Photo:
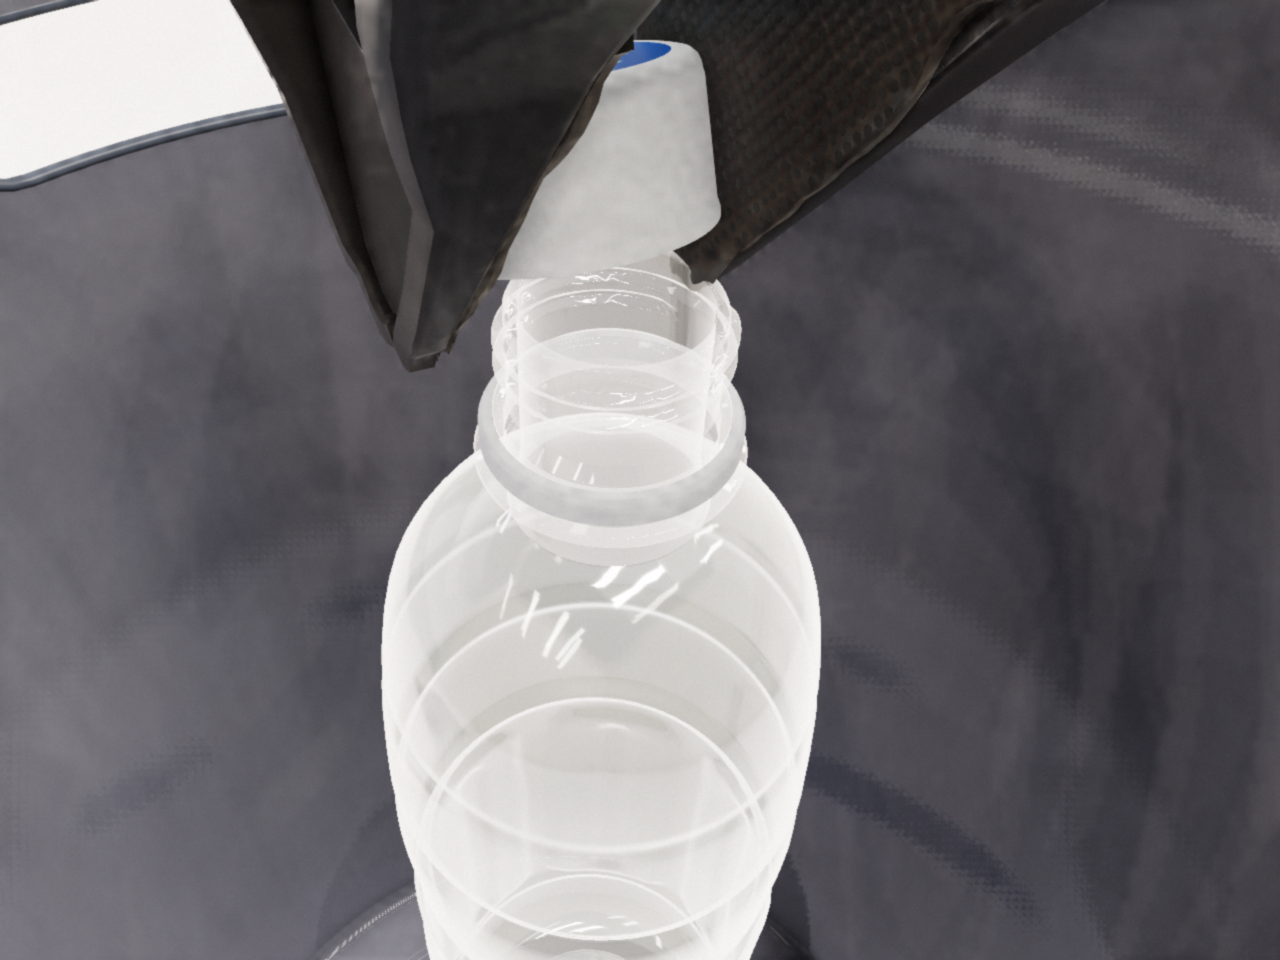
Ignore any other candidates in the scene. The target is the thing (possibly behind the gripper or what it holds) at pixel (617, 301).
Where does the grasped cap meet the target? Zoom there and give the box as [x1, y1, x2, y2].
[200, 0, 770, 570]
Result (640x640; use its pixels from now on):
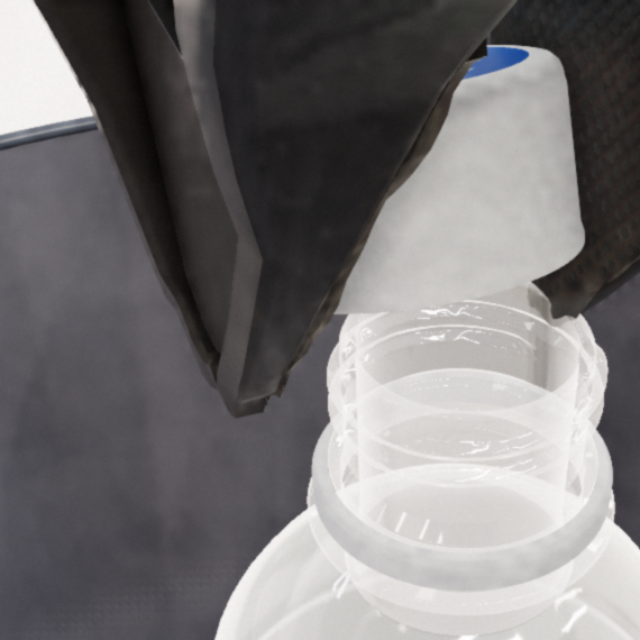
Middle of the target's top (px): (468, 338)
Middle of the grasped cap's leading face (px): (416, 259)
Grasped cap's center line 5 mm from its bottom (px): (408, 205)
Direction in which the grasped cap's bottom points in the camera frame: [0.12, 0.88, 0.46]
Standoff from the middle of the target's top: 7.7 mm
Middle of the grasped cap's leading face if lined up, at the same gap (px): (471, 268)
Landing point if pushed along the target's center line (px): (416, 328)

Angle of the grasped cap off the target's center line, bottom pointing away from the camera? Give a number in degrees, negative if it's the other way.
-17

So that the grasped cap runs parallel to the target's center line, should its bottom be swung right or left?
Left

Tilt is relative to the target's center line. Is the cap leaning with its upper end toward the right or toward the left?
Its upper end is leaning toward the left.

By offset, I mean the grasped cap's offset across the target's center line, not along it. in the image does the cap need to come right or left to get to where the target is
right

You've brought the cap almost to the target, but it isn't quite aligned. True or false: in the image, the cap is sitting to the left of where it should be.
True

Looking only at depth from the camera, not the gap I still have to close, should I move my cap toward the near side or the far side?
Toward the near side.

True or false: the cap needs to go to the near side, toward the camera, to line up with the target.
True
